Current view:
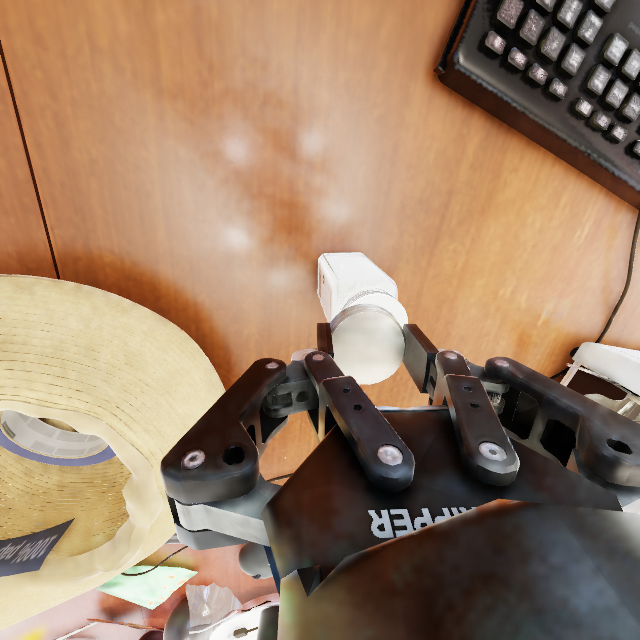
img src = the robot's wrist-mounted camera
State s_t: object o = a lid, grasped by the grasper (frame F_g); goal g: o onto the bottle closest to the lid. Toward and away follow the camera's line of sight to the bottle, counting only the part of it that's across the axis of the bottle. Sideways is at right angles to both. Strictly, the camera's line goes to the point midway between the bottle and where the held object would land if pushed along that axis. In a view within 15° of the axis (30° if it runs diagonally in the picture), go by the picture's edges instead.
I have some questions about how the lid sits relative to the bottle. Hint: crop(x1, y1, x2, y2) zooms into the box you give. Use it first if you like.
crop(250, 280, 410, 440)
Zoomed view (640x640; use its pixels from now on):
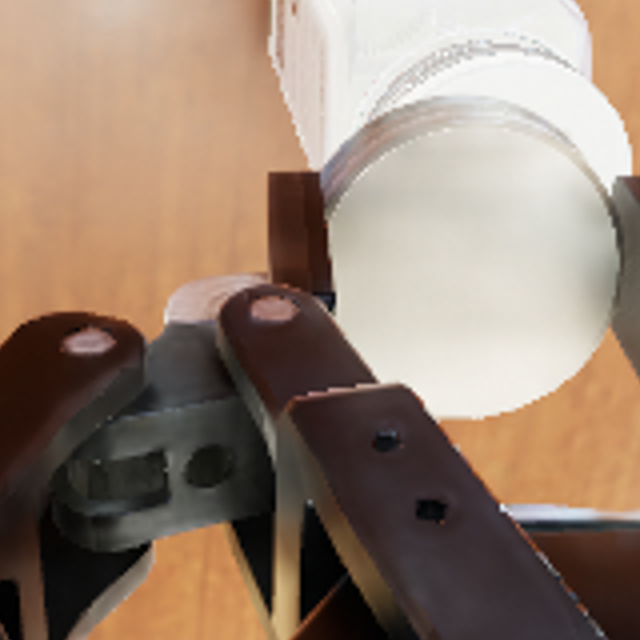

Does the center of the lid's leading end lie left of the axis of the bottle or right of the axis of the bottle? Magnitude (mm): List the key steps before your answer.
Leading end at (452,246), bottle at (502,192)
Gap along the axis ≈ 5.5 mm
Pushed straight on, it lands at (443,228)
Its miss has a component of 69.4 px left
Scale that way ≈ 6.87 px/mm
Offset = 69.4 / 6.87 = 10.1 mm
Answer: Left, 10.1 mm

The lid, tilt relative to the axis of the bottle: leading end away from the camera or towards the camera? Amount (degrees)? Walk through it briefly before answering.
Leading end at (452,246)
10 mm back along its center line: (466,269)
If it were straight, that would be at (472,282)
The difference has a component of 12.8 px towards the camera
At about 6.16 px/mm, that's 12.8 / 6.16 = 2.1 mm
Its back end leans asin(2.1 / 10) = 12° that way, so its leading end points away from the camera
Answer: Away, 12°
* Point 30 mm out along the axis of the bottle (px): (573,300)
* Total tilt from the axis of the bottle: 12°
